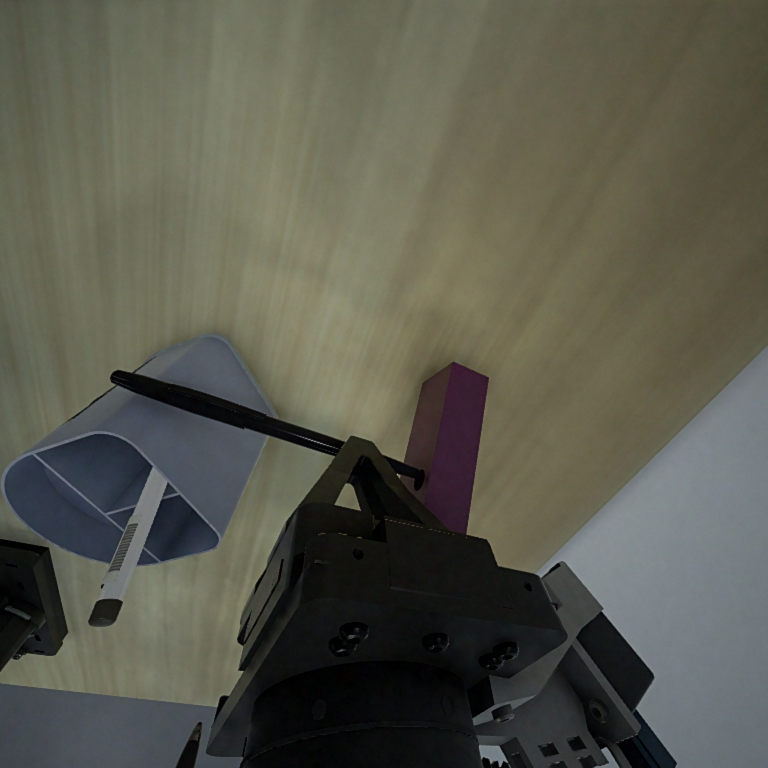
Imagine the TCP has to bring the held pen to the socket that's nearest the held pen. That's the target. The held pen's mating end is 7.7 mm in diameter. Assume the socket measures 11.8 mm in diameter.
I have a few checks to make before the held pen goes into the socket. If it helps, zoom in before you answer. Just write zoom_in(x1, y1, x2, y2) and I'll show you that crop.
zoom_in(360, 420, 460, 520)
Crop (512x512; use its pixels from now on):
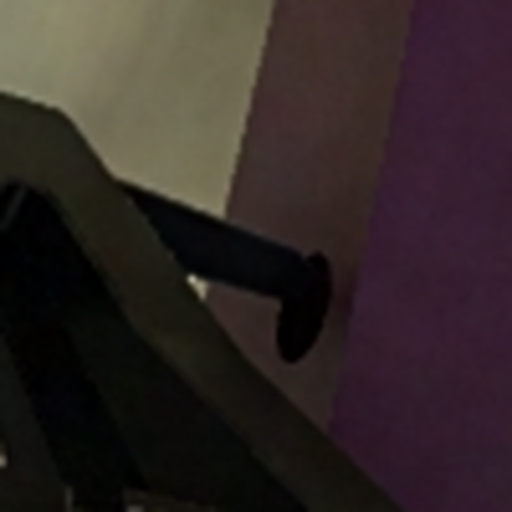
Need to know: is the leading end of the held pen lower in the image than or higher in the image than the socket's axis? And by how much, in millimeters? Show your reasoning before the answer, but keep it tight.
Leading end at (304, 279), socket at (303, 307)
Gap along the axis ≈ 1.5 mm
Pushed straight in, it lands at (317, 283)
Its miss has a component of 27.2 px up in the image
Scale that way ≈ 9.69 px/mm
Offset = 27.2 / 9.69 = 2.8 mm
Final answer: 2.8 mm higher
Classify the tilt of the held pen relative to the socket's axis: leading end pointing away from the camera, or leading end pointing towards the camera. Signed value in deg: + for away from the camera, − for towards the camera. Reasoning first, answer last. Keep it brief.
If it were straight, the held pen would be seen about 66° from end-on
It's seen about 66° from end-on
Its back end leans 66 - 66 = 0°
Final answer: 0
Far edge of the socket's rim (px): (282, 299)
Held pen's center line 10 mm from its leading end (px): (219, 251)
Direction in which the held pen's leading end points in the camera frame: [0.91, 0.35, 0.23]
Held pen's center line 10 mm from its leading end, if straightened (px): (220, 249)
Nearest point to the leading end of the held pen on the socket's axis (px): (290, 303)
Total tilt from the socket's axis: 1°
